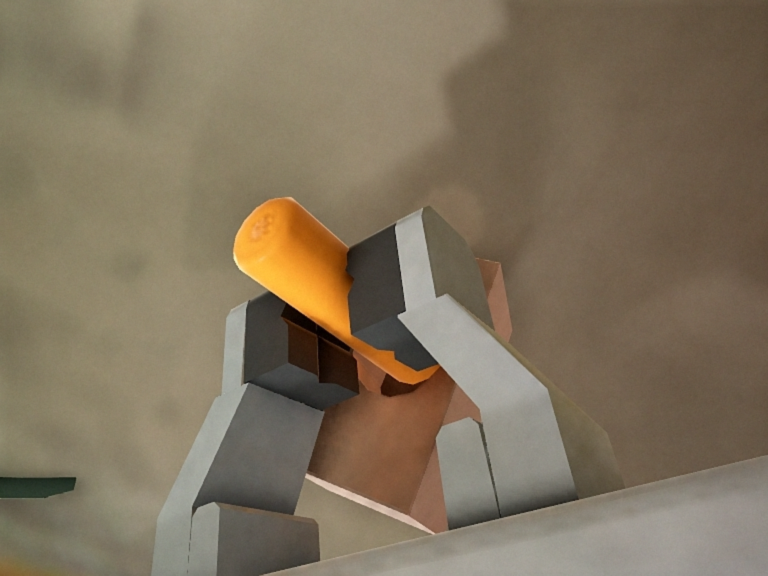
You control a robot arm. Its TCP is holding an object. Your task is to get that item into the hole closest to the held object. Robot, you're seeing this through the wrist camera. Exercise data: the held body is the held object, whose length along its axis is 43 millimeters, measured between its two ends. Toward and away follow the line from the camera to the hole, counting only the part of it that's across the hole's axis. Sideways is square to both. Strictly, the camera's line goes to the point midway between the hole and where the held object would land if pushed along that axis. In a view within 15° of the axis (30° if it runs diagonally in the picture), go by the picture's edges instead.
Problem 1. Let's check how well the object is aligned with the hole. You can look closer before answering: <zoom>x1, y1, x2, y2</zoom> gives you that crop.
<zoom>280, 200, 600, 520</zoom>
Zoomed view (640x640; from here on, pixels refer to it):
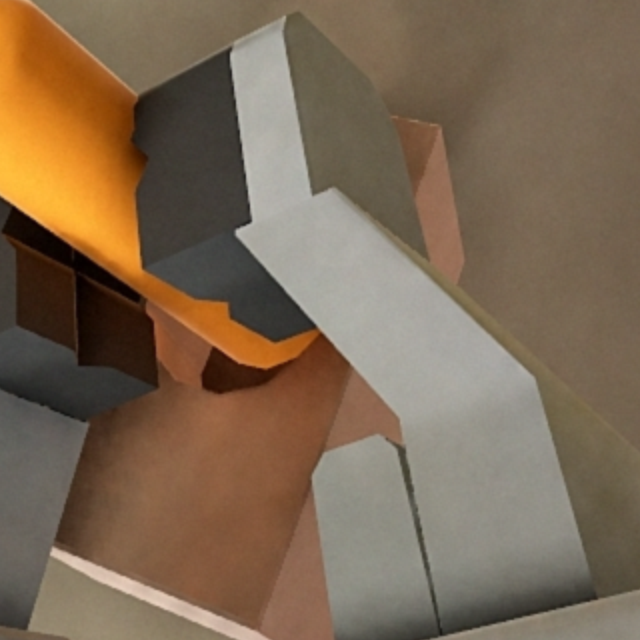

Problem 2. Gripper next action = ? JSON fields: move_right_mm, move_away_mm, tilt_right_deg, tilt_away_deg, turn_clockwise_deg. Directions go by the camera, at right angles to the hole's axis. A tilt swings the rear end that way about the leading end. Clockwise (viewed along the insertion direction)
{"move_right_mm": -4.3, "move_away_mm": 4.6, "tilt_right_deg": 15, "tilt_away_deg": -16, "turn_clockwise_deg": 0}

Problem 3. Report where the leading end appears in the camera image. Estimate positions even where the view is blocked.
(283, 311)

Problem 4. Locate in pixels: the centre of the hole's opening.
(230, 306)

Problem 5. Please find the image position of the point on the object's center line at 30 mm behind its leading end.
(79, 150)

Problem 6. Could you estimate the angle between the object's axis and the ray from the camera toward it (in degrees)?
43°

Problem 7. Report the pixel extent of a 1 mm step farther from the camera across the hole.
8.9

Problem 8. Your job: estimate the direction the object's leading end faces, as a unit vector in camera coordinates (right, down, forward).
[0.58, 0.50, 0.64]

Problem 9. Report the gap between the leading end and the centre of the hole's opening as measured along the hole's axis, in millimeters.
2.5 mm

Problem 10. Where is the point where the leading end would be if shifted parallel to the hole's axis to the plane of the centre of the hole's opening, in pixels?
(288, 321)

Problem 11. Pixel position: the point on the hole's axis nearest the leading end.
(224, 296)

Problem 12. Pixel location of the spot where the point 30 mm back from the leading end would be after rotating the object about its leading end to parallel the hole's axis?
(199, 155)
